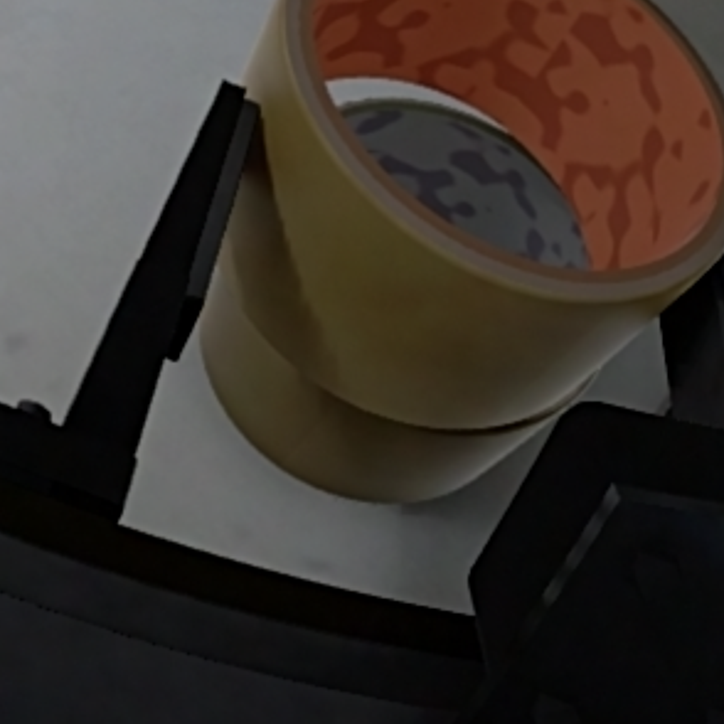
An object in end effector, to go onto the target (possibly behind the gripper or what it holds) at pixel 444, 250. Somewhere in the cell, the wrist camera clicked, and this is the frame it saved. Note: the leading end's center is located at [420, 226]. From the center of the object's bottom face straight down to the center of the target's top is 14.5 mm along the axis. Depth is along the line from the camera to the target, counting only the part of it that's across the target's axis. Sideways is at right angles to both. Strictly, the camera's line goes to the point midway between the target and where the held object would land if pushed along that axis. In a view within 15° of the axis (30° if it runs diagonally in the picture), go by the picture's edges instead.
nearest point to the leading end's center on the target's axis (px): [472, 214]
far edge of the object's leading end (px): [509, 112]
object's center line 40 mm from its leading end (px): [512, 99]
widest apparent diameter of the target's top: 395 px
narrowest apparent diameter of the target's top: 309 px
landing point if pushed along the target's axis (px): [393, 262]

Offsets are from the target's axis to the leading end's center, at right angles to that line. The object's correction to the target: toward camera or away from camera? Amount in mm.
Away from camera, 10.7 mm.
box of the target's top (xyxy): [249, 95, 619, 435]

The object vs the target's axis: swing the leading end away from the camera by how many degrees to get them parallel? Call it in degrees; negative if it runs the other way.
+2
